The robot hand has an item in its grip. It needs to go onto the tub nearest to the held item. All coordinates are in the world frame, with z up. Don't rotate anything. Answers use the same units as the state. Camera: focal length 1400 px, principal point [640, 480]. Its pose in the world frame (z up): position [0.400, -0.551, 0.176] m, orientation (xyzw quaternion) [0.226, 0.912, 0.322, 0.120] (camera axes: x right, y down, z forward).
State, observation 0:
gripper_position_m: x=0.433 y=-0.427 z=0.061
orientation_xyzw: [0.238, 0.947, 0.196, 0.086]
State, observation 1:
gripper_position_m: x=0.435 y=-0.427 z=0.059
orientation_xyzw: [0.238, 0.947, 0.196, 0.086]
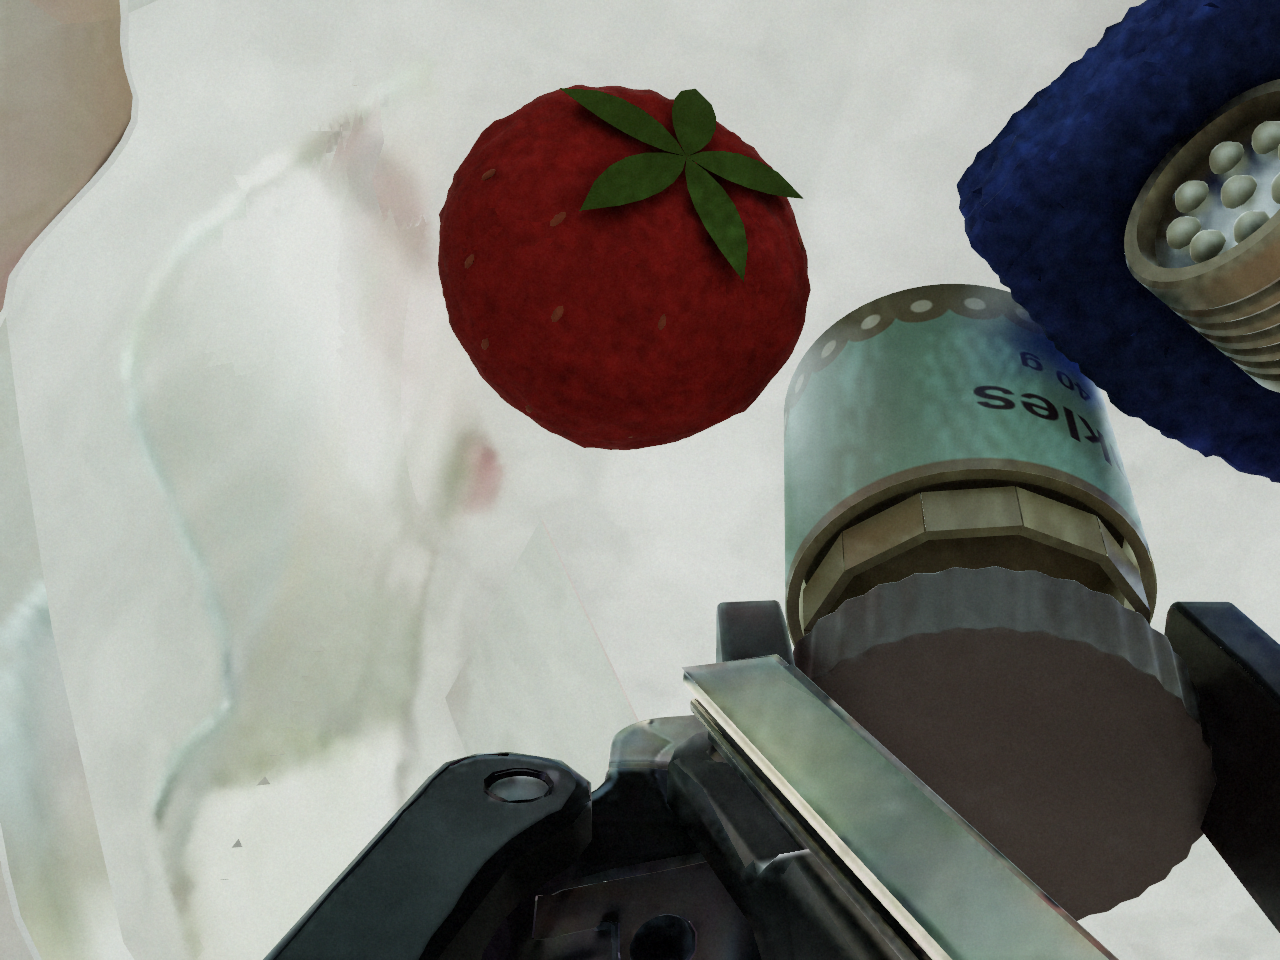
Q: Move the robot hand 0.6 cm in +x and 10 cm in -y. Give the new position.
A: x=0.441 y=-0.527 z=0.059
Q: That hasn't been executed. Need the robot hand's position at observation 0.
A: x=0.433 y=-0.427 z=0.061
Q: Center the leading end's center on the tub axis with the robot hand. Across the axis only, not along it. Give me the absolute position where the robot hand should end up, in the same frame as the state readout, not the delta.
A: x=0.435 y=-0.425 z=0.059
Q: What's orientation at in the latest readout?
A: [0.238, 0.947, 0.196, 0.086]
